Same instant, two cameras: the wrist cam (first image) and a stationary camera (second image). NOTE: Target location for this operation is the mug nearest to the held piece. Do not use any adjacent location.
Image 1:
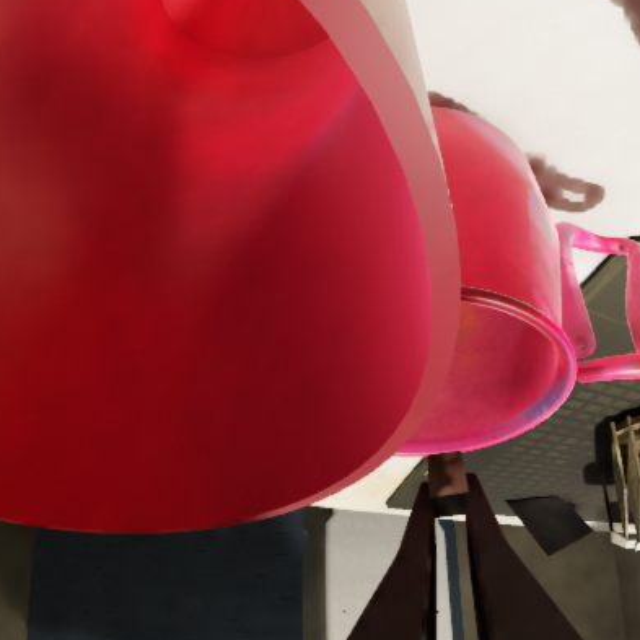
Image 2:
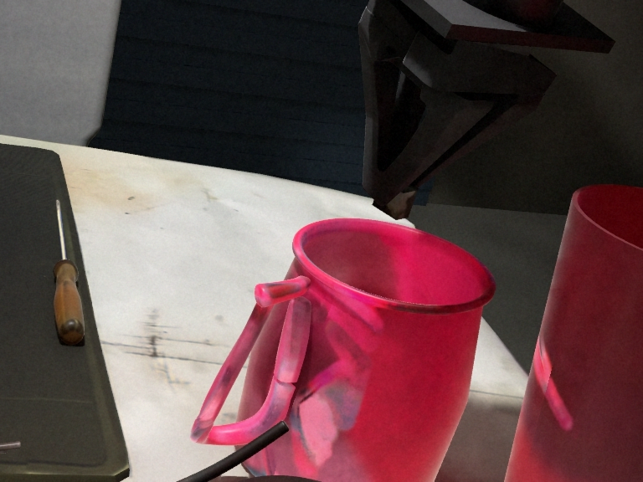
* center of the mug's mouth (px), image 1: (424, 393)
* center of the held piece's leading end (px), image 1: (444, 465)
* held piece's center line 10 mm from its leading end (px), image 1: (446, 495)
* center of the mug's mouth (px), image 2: (394, 260)
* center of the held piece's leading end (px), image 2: (391, 210)
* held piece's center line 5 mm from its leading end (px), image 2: (394, 200)
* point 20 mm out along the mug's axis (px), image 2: (405, 219)
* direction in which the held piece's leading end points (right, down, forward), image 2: [-0.26, 0.88, 0.40]
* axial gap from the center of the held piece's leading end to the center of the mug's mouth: 22 mm
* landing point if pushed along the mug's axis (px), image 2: (379, 256)
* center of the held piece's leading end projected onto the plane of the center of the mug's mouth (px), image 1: (440, 400)
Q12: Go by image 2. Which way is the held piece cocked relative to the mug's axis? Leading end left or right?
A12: left
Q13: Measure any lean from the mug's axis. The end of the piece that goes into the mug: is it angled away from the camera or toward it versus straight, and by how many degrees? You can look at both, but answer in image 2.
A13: Away from the camera, 3.0°
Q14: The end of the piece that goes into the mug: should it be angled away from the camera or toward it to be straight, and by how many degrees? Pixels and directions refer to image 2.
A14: Toward the camera, 3.0°
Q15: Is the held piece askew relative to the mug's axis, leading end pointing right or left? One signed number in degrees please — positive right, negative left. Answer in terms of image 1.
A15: 0.0
